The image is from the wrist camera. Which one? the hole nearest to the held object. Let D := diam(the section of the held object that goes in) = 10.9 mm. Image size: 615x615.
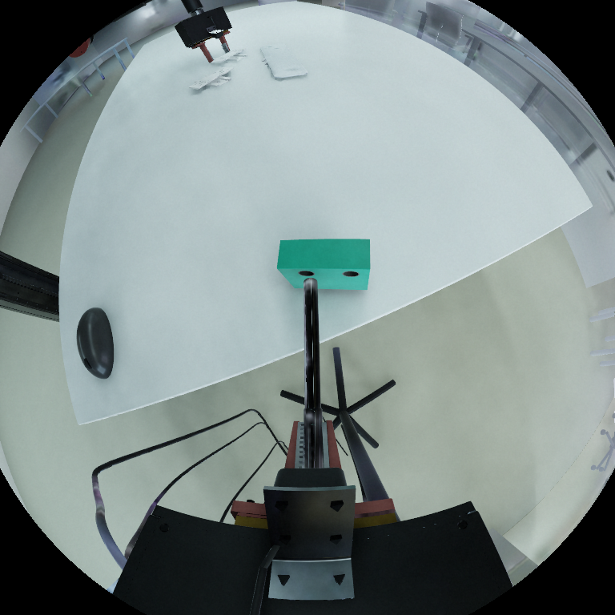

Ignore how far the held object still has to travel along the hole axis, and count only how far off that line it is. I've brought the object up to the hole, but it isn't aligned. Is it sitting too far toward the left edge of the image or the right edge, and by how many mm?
The right edge, 3.6 mm

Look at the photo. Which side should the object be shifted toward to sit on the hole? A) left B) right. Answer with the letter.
A

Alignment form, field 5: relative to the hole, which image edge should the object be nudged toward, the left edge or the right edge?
Left edge

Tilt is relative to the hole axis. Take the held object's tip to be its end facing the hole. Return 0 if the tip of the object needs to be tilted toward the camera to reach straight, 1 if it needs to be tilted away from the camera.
0

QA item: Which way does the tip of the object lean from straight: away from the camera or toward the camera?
The tip leans 9° away from the camera.

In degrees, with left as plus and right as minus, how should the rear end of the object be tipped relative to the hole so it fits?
+5°

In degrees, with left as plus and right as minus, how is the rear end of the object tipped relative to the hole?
-5°
